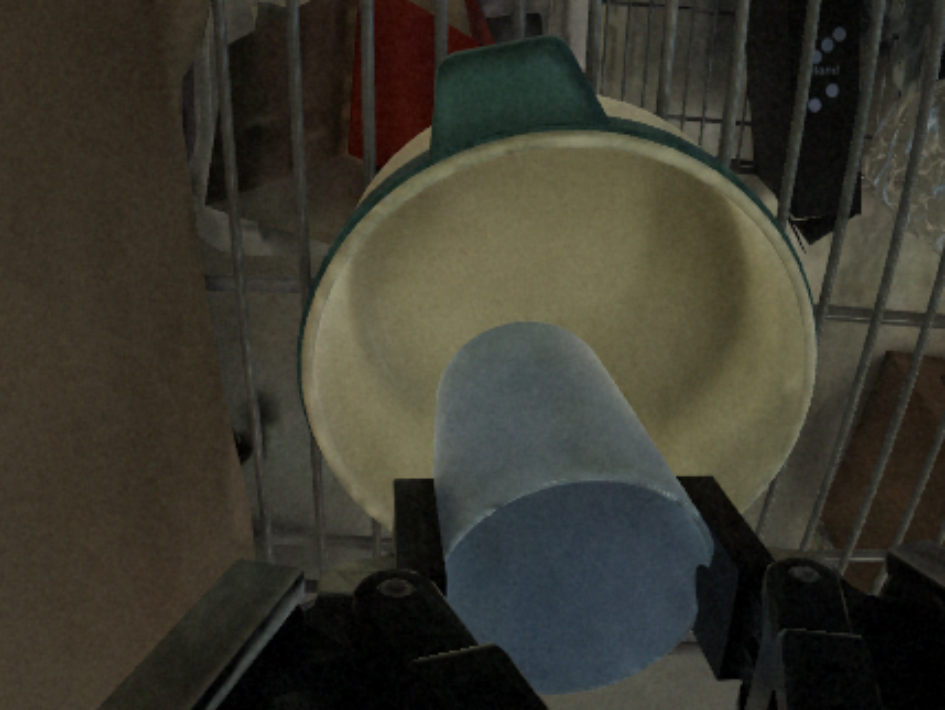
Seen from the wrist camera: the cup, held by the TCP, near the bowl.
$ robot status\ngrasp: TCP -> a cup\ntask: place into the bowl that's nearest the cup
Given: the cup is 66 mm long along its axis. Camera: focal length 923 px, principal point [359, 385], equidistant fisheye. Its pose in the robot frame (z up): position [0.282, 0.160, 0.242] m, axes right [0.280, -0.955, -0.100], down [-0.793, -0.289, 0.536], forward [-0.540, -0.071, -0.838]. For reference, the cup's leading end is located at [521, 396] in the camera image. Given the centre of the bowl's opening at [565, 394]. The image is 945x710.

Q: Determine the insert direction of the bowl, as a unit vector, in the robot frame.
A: [0.00, 0.00, -1.00]
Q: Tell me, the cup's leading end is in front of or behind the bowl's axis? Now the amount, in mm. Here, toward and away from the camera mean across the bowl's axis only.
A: 6.7 mm in front
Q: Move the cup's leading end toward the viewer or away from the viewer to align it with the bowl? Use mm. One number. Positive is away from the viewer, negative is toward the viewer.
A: 6.7
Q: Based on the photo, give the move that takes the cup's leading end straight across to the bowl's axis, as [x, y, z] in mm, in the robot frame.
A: [-1.0, -12.2, 0.0]
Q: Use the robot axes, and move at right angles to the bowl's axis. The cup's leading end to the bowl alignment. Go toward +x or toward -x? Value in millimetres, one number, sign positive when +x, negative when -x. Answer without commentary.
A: -1.0
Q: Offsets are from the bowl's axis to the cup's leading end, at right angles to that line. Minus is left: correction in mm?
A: 10.2 mm
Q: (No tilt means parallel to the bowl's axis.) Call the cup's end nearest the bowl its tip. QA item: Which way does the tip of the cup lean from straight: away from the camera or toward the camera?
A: The tip leans 2° away from the camera.
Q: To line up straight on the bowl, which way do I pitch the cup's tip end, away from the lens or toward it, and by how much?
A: Toward the lens, 2°
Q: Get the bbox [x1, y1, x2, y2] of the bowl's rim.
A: [311, 149, 806, 575]
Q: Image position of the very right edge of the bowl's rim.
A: [810, 362]
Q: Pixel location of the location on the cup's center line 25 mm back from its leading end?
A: [538, 458]
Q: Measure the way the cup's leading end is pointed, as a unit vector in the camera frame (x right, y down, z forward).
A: [0.01, -0.49, 0.87]
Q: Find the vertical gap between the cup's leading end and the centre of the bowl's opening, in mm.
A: 8.8
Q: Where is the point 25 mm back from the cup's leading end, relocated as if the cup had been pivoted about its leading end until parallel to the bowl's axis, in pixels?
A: [526, 464]
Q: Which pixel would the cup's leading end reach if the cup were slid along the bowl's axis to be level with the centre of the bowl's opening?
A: [519, 375]
